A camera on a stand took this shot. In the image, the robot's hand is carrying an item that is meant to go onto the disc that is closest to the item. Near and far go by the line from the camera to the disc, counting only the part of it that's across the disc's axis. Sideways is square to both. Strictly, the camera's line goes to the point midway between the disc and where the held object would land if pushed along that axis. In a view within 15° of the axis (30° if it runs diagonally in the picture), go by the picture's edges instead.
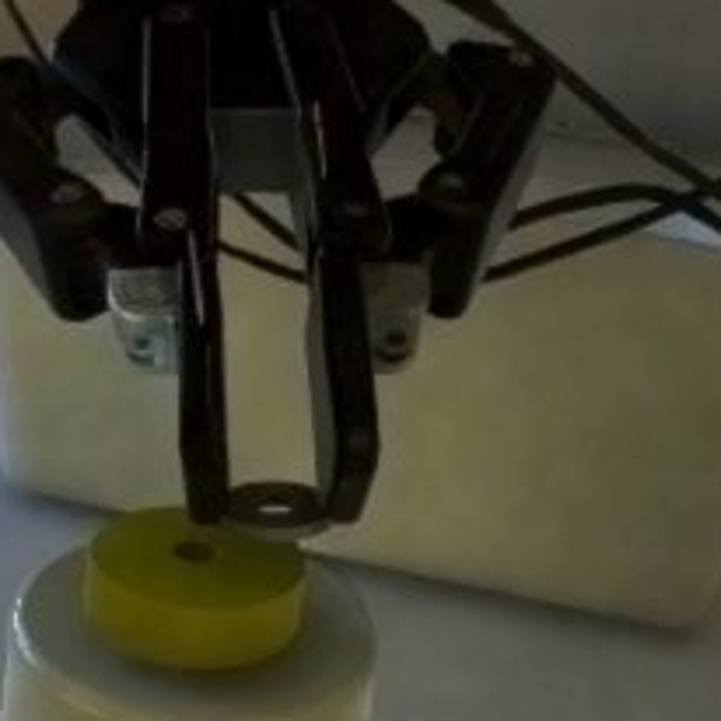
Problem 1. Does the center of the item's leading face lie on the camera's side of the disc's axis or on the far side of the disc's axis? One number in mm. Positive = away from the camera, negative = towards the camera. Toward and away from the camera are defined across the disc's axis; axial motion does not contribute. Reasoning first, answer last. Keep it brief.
Bottom at (275, 515), disc at (197, 550)
Gap along the axis ≈ 8.3 mm
Pushed straight on, it lands at (269, 562)
Its miss has a component of 4.4 px towards the camera
Scale that way ≈ 2.88 px/mm
Offset = 4.4 / 2.88 = 1.5 mm
=> -1.5
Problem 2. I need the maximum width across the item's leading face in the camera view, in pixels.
119 px
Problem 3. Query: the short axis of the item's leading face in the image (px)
49 px
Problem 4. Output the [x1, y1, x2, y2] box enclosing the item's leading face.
[215, 492, 334, 541]
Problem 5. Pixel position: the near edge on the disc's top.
(186, 607)
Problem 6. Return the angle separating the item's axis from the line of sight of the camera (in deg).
67 degrees
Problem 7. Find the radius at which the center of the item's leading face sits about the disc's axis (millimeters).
11.9 mm
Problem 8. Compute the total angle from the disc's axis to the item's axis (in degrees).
5 degrees
